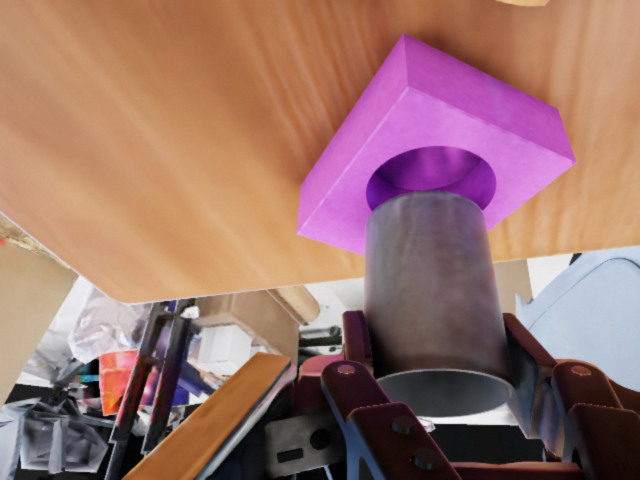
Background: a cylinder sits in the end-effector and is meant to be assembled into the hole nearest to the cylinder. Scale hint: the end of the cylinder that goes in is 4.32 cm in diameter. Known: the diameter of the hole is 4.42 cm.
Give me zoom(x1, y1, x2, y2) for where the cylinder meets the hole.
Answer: zoom(250, 80, 630, 460)
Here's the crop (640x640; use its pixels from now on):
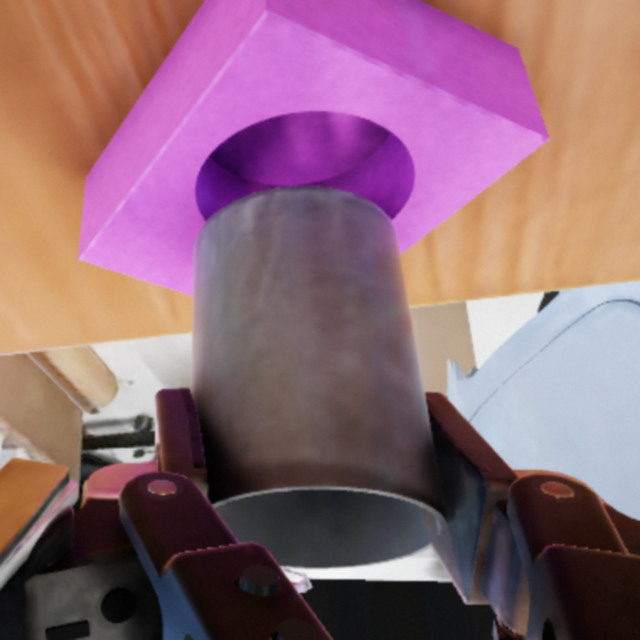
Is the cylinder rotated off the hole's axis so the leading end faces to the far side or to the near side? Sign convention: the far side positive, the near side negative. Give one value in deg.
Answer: -1
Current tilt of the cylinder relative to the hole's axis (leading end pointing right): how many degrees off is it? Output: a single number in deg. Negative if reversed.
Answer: +1
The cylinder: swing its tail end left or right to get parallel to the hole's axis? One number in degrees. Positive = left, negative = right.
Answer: -1
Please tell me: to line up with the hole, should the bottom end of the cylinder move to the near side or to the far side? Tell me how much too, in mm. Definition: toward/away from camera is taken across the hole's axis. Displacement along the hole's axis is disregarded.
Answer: Near side, 13 mm
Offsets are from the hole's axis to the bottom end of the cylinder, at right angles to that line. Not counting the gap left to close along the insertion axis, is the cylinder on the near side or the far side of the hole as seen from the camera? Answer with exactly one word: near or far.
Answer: far
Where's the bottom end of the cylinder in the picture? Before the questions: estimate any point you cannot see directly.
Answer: [293, 249]
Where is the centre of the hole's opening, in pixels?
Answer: [302, 190]
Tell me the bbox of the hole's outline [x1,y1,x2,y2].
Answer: [195, 111, 415, 254]
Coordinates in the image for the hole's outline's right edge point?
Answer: [415, 177]
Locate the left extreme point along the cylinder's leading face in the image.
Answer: [194, 257]
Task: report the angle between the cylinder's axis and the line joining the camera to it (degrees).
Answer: 54°
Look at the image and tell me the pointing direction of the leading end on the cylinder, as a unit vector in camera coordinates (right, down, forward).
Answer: [0.06, -0.82, 0.57]
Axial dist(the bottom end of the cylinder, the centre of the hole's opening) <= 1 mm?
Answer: No
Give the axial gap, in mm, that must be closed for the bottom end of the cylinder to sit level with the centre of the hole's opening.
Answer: 5 mm
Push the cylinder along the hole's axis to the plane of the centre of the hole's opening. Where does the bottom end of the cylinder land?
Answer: [291, 232]
